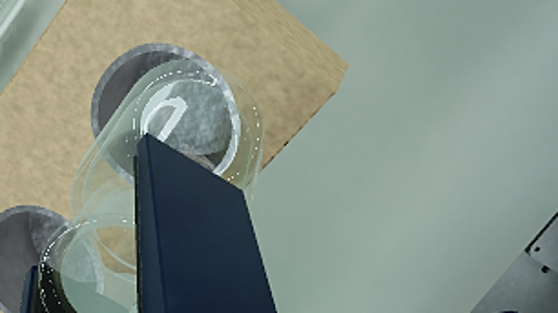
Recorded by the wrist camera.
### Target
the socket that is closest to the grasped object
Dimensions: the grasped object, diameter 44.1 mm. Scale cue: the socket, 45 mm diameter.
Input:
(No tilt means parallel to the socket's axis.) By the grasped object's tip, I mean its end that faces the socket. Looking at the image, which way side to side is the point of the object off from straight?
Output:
Left

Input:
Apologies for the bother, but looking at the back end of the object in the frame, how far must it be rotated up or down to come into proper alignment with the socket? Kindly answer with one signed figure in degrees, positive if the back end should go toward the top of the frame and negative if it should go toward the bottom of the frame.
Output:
+7°

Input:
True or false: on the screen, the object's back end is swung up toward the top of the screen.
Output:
False

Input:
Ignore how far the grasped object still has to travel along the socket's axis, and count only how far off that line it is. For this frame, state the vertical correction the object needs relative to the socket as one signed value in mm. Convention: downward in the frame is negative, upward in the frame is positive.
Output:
-2.7 mm

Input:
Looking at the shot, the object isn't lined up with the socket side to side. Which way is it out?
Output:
Right

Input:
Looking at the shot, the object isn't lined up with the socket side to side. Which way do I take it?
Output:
Left

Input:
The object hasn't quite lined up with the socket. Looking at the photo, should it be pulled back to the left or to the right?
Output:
It should be pulled back to the left.
